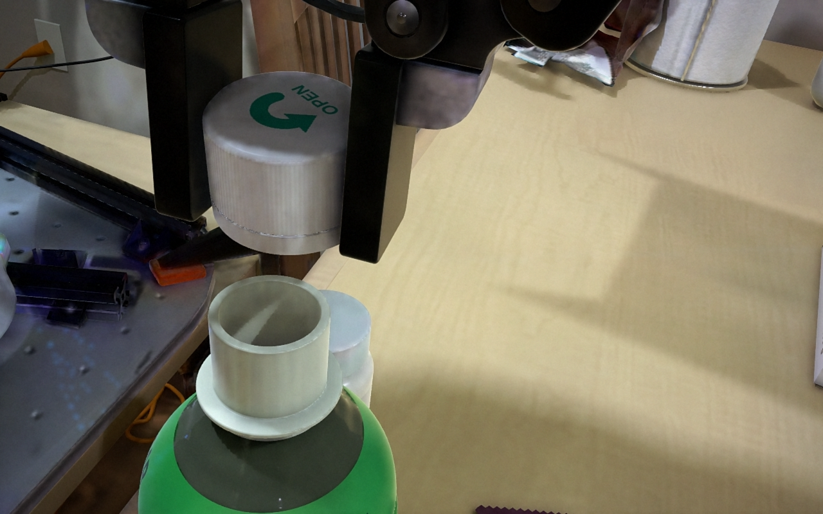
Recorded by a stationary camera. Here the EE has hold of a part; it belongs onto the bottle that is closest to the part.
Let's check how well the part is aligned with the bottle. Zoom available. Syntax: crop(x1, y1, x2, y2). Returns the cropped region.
crop(110, 10, 560, 460)
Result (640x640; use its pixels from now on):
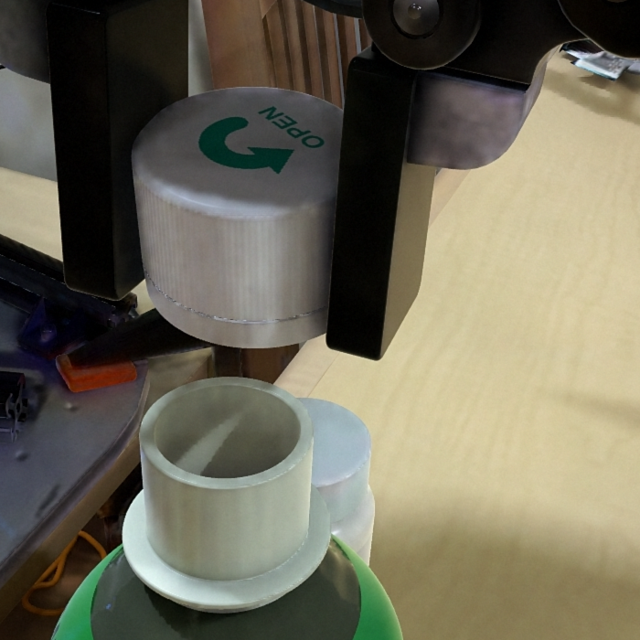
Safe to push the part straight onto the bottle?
Not yet. Tilt the part's top 3° right and 8° farther from the camera, pivoting on its lower end. Move the part 5 mm left and 5 mm closer to the camera. Then push it straight on.
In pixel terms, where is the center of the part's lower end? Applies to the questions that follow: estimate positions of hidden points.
(260, 273)
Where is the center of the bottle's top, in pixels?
(228, 427)
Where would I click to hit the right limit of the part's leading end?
(371, 270)
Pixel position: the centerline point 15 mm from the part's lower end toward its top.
(255, 182)
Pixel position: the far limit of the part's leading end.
(258, 207)
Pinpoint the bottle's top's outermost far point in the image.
(229, 375)
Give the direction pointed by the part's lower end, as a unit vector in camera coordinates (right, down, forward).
[-0.08, 0.72, 0.69]
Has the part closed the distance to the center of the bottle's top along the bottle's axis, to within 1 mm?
no
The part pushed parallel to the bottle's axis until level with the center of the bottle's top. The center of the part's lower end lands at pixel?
(258, 405)
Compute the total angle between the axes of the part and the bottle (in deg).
8
